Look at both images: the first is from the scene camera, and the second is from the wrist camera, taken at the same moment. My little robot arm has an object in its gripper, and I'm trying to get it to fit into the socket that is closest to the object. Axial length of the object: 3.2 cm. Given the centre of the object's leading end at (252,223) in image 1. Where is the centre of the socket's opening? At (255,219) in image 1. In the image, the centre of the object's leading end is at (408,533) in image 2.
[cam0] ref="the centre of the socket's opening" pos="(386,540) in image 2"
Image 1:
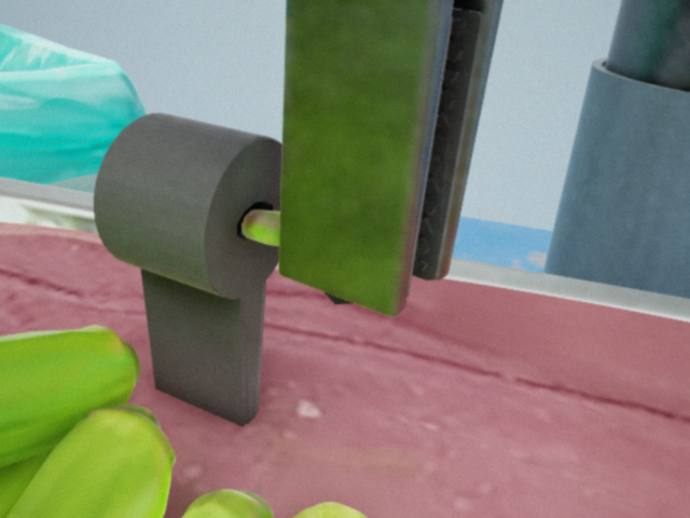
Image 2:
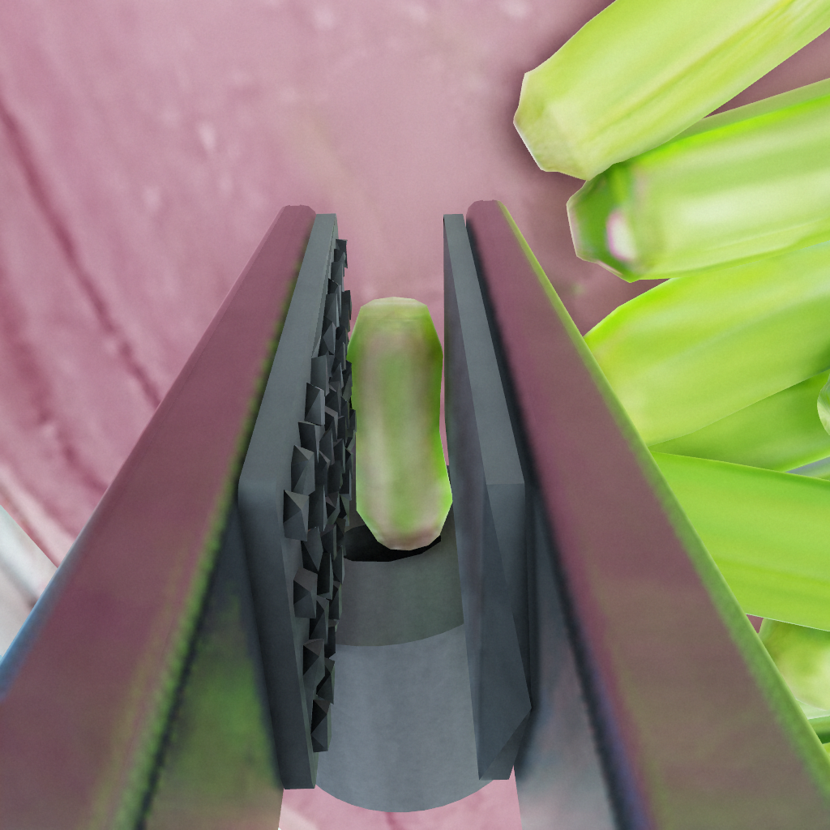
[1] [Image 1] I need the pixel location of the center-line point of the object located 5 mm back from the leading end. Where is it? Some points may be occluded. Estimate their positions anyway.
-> (272,227)
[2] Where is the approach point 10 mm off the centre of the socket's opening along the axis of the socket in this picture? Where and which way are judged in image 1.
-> (294,231)
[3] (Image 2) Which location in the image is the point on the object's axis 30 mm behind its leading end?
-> (382,324)
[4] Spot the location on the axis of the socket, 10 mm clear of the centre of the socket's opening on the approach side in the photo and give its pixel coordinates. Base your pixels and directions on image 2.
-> (377,475)
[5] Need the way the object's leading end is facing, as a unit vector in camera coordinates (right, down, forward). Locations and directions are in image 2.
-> [0.08, 0.80, 0.59]
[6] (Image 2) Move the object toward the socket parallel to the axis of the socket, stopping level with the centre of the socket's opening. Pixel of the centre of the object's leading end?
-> (409,540)
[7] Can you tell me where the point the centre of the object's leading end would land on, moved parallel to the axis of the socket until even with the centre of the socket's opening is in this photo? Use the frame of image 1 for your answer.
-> (247,222)
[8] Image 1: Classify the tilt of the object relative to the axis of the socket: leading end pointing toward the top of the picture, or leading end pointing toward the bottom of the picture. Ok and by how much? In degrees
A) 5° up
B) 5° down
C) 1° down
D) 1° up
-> B
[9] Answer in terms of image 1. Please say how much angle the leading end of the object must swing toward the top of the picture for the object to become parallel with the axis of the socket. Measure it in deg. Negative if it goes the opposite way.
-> 5
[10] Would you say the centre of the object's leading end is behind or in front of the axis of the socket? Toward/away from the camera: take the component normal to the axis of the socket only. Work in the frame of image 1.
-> In front
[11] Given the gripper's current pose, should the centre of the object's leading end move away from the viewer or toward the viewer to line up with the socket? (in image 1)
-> Away
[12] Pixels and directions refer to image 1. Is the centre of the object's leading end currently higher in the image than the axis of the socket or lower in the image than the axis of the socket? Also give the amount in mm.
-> Lower, 0.9 mm
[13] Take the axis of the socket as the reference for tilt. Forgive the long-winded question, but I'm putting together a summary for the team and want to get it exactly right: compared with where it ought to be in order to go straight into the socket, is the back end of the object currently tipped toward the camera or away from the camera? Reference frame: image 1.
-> Toward
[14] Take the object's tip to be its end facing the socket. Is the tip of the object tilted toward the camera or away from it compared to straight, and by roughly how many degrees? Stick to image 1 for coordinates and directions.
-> Away from the camera, 3°
